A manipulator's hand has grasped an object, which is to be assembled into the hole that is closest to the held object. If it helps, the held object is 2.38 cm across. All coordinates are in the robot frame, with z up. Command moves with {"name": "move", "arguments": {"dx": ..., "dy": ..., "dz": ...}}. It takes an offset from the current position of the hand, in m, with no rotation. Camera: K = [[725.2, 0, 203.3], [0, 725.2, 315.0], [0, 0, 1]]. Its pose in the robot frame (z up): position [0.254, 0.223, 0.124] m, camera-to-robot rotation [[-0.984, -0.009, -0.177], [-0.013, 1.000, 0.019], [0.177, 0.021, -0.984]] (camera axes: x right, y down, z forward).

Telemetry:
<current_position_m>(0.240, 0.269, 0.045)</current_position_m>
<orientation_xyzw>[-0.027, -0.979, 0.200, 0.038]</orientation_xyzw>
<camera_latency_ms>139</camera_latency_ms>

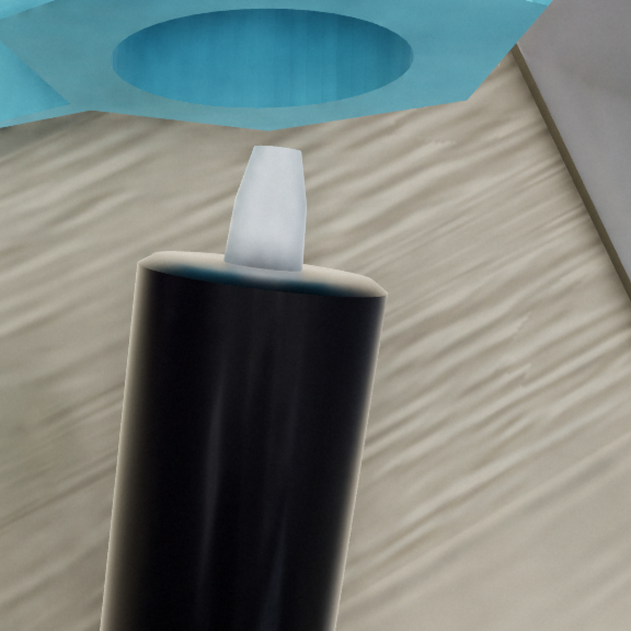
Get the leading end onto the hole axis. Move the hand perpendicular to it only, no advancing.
{"name": "move", "arguments": {"dx": 0.001, "dy": 0.000, "dz": -0.003}}
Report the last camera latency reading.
139 ms
